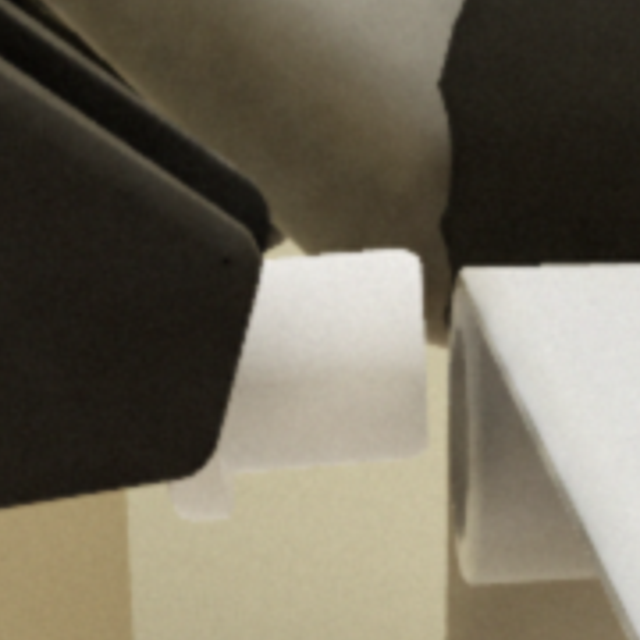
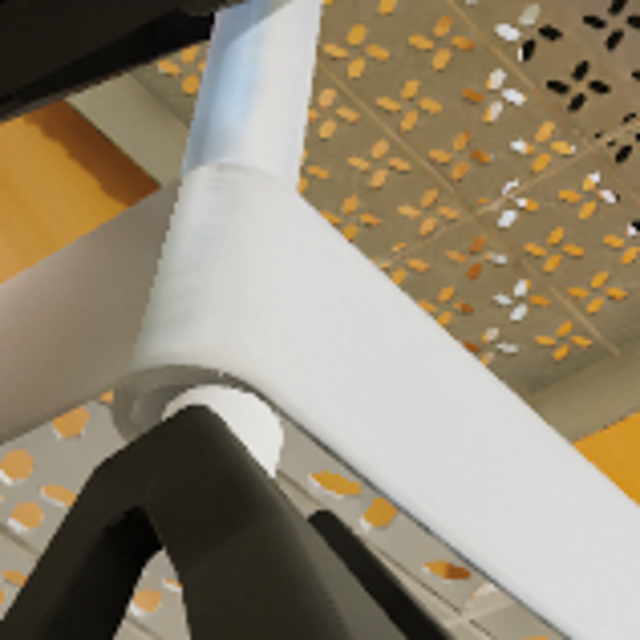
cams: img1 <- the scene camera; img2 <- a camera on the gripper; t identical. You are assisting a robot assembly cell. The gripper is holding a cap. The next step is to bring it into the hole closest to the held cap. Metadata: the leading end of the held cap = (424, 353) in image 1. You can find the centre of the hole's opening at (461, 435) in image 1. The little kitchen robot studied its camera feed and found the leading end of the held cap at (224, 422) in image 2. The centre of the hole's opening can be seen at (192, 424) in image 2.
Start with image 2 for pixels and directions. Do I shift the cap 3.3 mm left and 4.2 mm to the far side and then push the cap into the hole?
Not yet. Tilt the cap's tail end 3.1 degrees right, pivoting on its leading end. Then make that move, and guide it straight in.
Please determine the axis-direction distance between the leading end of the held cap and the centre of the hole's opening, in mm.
2.2 mm
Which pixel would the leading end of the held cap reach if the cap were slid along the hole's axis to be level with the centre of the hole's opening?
(227, 406)
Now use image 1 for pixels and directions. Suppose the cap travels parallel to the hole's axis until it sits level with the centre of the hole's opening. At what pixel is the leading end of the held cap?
(460, 351)
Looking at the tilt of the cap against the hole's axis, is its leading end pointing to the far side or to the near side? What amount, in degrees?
near side, 2.7 degrees
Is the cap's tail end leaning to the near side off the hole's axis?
no
